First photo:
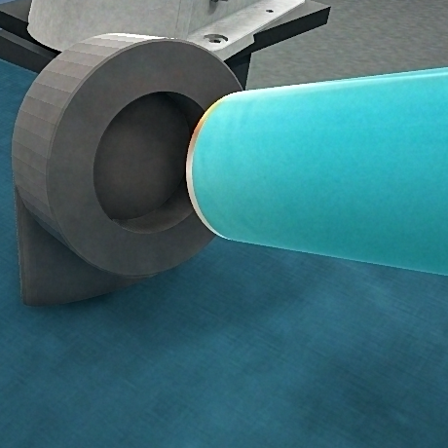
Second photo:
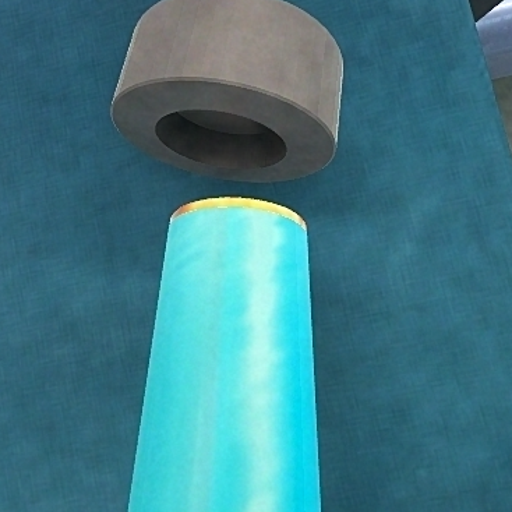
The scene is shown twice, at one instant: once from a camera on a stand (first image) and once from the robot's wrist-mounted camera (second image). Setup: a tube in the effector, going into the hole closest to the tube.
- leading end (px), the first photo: [242, 167]
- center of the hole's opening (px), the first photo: [157, 165]
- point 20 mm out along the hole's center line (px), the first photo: [194, 180]
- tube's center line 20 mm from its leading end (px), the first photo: [298, 168]
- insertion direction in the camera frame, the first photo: [-0.42, -0.33, 0.84]
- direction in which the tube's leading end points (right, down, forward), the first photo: [-0.49, -0.13, 0.86]
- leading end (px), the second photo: [237, 227]
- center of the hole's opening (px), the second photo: [219, 143]
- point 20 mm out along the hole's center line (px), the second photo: [209, 198]
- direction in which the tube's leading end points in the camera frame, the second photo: [0.08, -0.86, 0.49]
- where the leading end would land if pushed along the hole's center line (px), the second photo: [250, 144]
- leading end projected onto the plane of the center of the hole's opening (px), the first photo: [185, 147]
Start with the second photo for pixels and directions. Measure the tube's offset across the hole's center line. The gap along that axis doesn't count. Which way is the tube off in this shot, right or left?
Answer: It's off to the right.
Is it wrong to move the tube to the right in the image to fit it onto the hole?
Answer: Yes
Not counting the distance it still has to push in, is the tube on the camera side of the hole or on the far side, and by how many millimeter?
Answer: On the camera side, 4.1 mm.
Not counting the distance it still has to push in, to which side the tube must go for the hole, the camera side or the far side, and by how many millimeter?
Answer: To the far side, 4.1 mm.
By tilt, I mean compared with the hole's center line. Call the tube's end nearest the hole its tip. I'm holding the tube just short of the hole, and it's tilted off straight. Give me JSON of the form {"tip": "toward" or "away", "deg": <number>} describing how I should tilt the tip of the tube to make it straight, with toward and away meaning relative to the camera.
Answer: {"tip": "toward", "deg": 11}
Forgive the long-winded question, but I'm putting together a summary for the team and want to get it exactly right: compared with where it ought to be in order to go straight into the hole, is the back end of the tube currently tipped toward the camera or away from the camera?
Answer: Toward
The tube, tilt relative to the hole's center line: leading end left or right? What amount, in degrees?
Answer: left, 6°
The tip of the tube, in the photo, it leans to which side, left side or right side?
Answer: left
